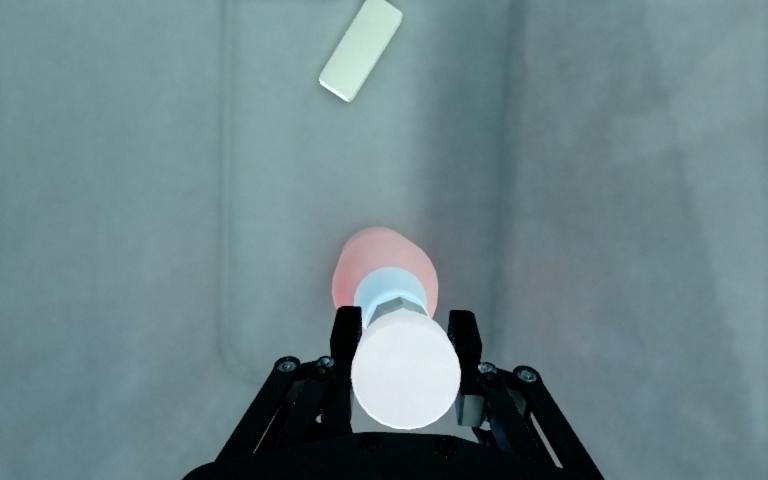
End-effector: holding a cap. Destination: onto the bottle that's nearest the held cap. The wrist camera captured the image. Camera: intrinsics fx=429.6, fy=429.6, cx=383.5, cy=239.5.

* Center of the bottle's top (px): (401,337)
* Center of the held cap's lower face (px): (404,359)
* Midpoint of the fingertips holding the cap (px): (404,335)
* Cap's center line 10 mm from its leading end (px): (405,368)
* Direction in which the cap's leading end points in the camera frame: [0.03, 0.01, 1.00]
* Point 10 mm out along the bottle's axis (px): (404,346)
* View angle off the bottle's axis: 18.0°
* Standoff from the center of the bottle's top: 23.6 mm
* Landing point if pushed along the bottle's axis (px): (397,336)
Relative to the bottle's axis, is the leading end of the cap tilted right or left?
Right
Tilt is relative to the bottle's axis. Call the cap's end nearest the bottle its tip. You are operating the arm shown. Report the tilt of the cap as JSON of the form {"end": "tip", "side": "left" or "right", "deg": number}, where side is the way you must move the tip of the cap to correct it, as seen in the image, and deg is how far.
{"end": "tip", "side": "left", "deg": 3.5}
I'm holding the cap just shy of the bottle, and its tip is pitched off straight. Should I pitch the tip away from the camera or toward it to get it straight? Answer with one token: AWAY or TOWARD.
TOWARD
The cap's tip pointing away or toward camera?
away
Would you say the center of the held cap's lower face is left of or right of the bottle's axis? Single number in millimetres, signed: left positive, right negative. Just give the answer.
1.4
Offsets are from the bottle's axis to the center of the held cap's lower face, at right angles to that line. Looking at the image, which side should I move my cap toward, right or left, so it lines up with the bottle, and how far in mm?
Right, 1.4 mm
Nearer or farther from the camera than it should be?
nearer
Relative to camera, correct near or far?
Far
